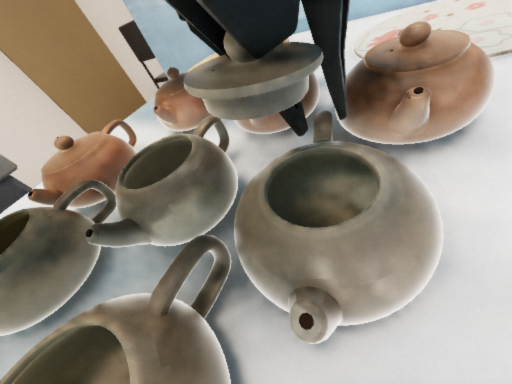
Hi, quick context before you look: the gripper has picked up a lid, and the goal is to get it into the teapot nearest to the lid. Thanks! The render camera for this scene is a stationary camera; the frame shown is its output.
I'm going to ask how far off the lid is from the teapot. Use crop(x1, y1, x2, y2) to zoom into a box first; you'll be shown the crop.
crop(190, 20, 440, 270)
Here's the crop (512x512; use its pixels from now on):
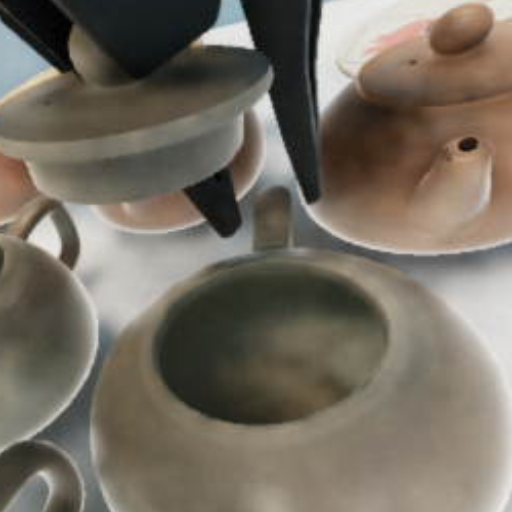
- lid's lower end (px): [135, 155]
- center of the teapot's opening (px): [259, 329]
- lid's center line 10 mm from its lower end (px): [123, 89]
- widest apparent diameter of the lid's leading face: 213 px
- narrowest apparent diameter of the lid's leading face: 80 px
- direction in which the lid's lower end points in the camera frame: [0.18, 0.69, 0.70]
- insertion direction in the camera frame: [0.30, 0.64, 0.70]
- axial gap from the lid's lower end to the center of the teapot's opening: 29 mm
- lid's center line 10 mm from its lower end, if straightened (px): [116, 92]
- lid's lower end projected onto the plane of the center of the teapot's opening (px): [174, 281]
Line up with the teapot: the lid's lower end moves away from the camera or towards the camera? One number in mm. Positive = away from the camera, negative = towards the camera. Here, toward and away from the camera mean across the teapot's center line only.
-20
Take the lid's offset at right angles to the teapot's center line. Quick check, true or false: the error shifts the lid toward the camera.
False
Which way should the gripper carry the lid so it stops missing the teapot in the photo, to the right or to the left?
It should carry it to the right.
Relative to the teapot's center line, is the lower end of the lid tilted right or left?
left
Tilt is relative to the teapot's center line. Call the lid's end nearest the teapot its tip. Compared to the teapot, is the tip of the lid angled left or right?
Left.
